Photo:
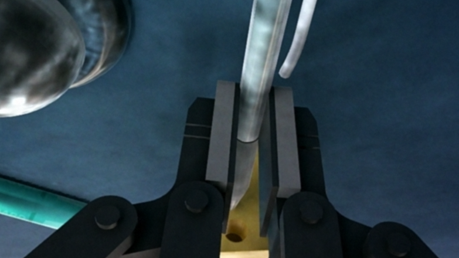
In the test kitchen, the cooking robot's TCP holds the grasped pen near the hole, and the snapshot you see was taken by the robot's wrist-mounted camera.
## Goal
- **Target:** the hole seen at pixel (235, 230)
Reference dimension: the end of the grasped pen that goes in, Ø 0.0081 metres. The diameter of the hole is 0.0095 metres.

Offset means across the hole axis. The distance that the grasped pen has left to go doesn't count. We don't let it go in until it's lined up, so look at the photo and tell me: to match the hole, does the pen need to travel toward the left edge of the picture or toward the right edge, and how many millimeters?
Toward the right edge, 4 mm
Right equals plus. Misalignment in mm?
-4 mm
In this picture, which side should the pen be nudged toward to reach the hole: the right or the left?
It should be nudged toward the right.
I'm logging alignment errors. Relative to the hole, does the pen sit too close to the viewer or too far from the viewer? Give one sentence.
It sits too far from the viewer.
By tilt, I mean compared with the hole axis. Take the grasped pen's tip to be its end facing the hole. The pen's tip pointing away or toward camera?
toward
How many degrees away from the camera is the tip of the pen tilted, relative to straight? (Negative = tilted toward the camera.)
-2°
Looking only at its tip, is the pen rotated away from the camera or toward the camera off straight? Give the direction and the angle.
Toward the camera, 2°
